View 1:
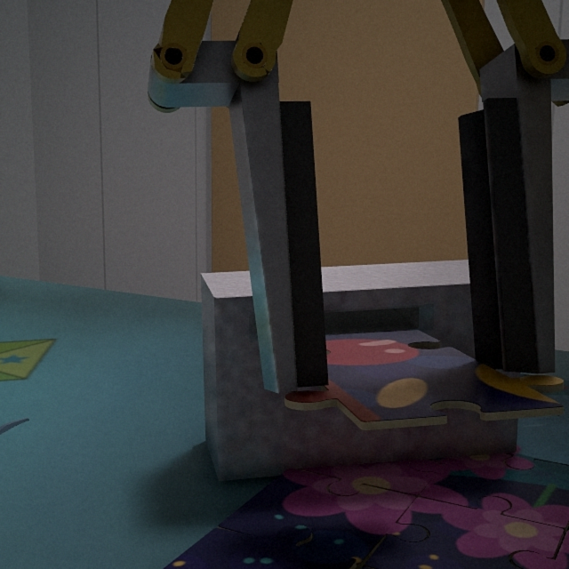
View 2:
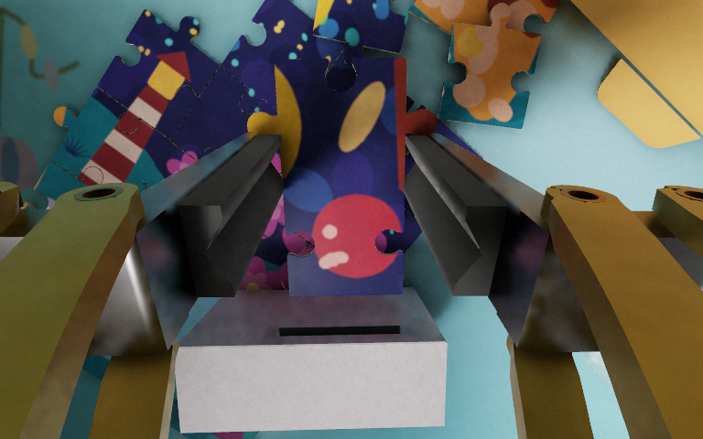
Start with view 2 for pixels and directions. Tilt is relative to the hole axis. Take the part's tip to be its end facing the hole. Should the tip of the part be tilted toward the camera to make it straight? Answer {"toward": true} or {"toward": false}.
{"toward": true}
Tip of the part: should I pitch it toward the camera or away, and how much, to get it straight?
Toward, 5°
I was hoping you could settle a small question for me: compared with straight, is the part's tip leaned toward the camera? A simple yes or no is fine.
No
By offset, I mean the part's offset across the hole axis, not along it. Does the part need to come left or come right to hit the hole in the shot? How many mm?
Left, 2.8 mm
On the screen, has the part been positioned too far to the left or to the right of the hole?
It has been positioned too far to the right.
